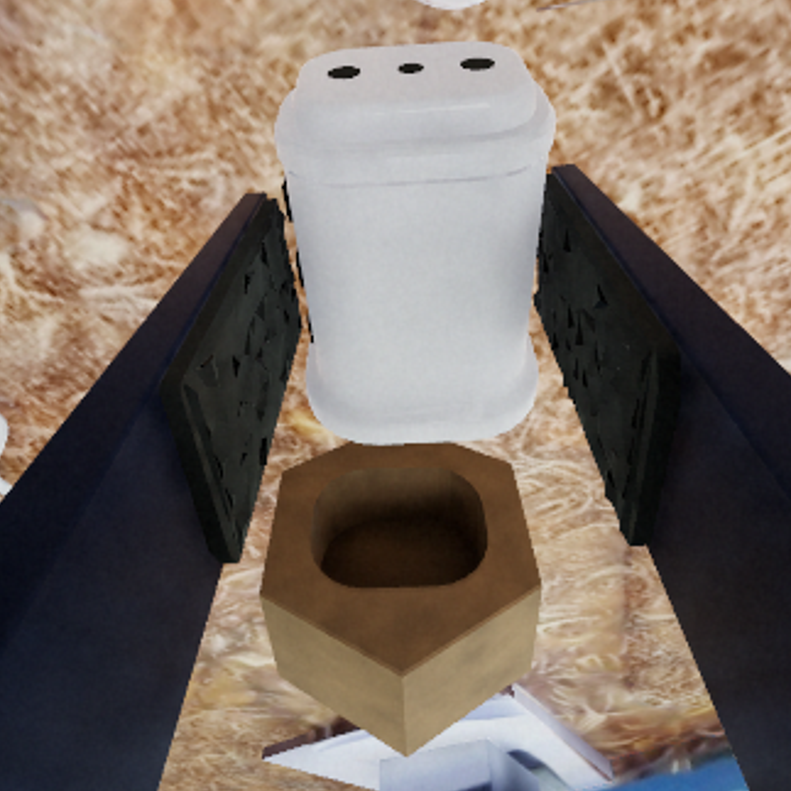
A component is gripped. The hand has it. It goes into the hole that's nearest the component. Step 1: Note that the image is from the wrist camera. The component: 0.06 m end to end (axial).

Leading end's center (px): [419, 372]
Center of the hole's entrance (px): [398, 521]
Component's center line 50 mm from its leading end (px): [412, 134]
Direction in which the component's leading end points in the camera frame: [0.06, 0.77, 0.64]
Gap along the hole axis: 61 mm
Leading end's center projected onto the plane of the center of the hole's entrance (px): [423, 567]
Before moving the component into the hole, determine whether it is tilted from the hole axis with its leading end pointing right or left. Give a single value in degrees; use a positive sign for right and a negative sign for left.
0.8
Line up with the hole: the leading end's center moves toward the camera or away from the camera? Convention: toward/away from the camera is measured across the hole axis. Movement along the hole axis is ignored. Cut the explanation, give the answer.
Away
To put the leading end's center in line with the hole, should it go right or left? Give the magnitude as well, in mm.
Left, 6 mm
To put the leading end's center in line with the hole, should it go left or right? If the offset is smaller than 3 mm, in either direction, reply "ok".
Left
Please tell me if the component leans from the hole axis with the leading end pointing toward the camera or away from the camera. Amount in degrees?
Away, 9.2 degrees
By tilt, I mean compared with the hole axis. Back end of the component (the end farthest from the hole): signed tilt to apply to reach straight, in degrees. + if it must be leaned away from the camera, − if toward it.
9.2°
